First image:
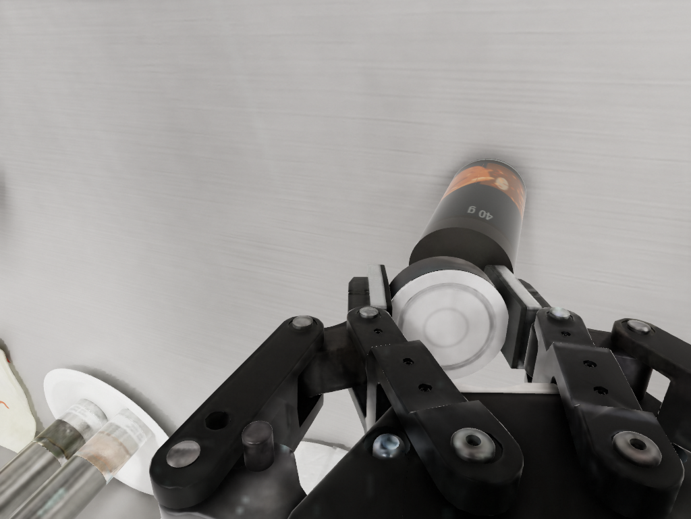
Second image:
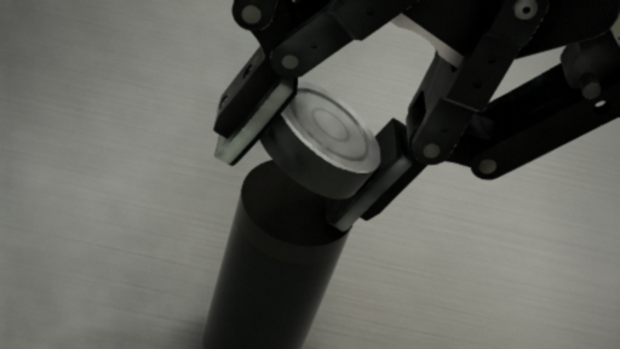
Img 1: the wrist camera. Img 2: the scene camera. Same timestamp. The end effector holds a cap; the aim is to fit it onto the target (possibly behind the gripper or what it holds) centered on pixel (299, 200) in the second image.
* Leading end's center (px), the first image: (439, 310)
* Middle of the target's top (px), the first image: (458, 274)
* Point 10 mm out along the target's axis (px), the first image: (454, 287)
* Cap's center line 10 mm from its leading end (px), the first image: (444, 324)
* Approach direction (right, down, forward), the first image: [0.38, -0.48, 0.79]
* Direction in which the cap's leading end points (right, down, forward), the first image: [0.02, -0.35, 0.94]
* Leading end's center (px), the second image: (307, 151)
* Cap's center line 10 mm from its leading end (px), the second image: (325, 130)
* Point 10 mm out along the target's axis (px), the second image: (305, 180)
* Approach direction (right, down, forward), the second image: [-0.23, 0.68, 0.70]
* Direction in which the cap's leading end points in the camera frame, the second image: [-0.57, 0.67, 0.47]
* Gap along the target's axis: 24.1 mm
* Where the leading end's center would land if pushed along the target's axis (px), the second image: (291, 201)
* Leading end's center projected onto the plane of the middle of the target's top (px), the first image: (452, 275)

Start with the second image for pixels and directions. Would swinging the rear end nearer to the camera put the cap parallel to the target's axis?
Yes

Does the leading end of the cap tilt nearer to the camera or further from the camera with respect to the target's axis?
Nearer

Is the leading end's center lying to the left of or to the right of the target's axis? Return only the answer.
Left

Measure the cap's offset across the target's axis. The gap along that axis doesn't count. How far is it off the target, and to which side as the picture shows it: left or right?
2.4 mm to the left

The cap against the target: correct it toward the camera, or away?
away

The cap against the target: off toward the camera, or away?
toward the camera

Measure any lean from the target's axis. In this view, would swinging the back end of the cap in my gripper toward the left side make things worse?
No

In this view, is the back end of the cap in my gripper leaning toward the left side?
No
